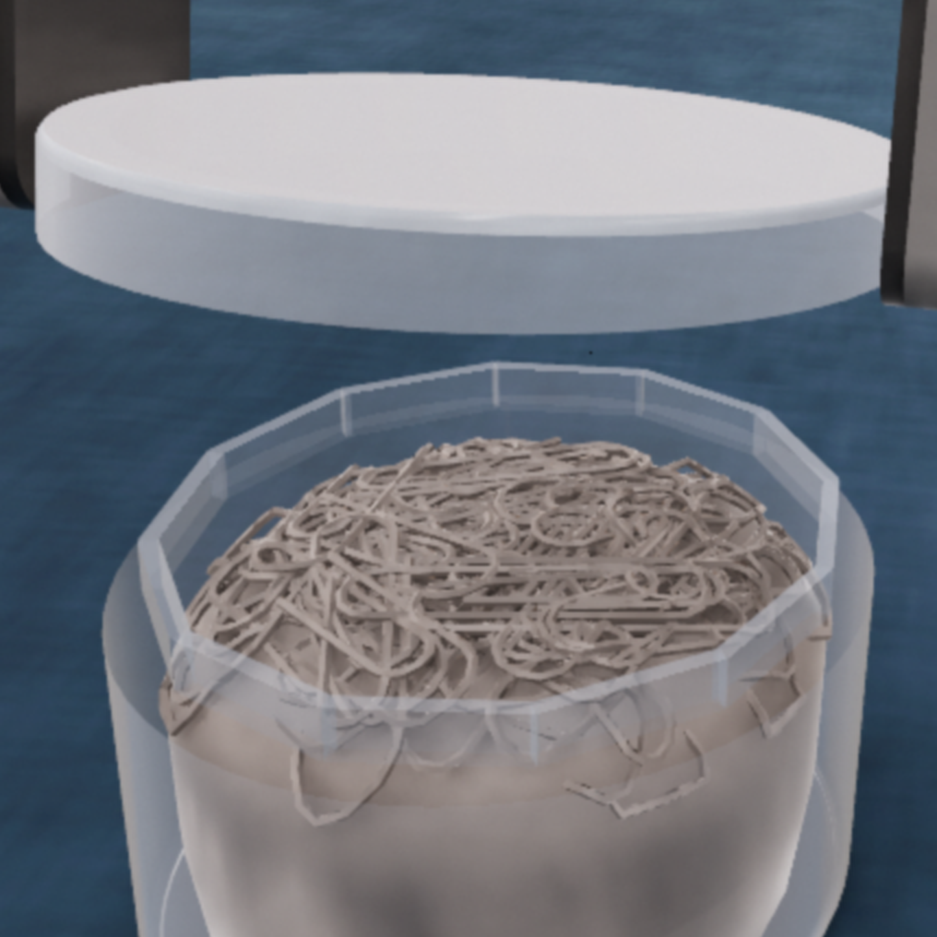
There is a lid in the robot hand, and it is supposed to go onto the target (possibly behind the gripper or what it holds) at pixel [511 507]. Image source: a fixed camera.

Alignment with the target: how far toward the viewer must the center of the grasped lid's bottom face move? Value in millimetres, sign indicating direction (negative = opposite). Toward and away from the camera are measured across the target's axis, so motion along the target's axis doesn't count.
-2.6
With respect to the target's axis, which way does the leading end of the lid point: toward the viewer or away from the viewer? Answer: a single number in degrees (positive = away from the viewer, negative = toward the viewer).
-9
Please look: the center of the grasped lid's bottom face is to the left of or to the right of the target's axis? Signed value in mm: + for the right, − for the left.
-0.3
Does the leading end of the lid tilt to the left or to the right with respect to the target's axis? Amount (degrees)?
3° left
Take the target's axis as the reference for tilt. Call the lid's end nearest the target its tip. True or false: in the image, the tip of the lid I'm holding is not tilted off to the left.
False
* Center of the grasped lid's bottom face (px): (504,223)
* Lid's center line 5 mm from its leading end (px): (507,157)
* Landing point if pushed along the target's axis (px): (508,524)
